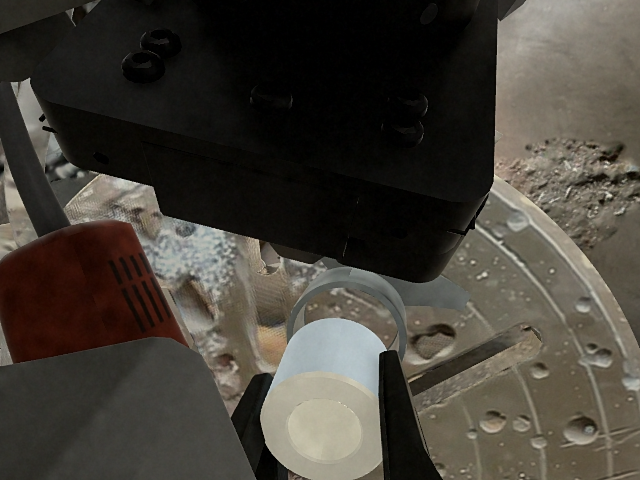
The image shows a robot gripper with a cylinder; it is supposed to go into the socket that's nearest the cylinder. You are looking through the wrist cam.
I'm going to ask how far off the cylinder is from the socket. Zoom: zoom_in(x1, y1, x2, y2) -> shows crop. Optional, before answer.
zoom_in(200, 200, 450, 450)
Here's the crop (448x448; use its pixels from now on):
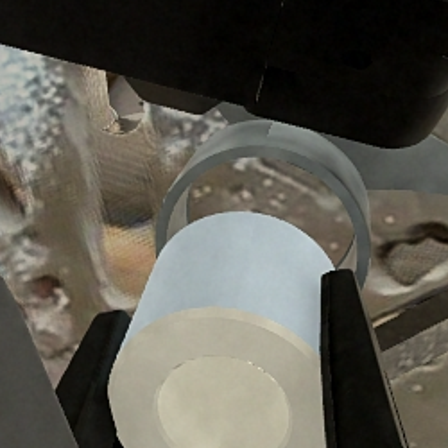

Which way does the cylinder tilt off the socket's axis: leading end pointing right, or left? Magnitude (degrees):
3° left

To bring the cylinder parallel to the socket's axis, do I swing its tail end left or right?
left

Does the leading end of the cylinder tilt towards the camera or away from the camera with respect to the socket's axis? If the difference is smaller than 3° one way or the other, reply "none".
towards

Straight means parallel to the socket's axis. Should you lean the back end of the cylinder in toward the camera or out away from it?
toward

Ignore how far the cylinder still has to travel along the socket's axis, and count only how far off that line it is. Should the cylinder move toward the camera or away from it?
toward

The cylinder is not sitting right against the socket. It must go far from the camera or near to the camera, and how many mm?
Near to the camera, by 7.5 mm.

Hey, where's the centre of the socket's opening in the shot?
[260, 249]

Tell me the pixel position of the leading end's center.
[246, 294]

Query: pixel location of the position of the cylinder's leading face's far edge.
[223, 370]

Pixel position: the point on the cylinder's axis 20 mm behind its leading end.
[232, 363]

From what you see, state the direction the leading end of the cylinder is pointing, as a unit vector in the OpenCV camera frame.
[0.14, -0.30, 0.94]

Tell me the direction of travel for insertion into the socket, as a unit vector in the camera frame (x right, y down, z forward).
[0.16, -0.17, 0.97]

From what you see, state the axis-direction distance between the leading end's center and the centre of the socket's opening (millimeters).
3.5

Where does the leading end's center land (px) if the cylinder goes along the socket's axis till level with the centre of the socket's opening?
[248, 286]

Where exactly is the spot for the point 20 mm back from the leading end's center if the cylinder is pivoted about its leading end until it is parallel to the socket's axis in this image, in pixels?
[230, 348]
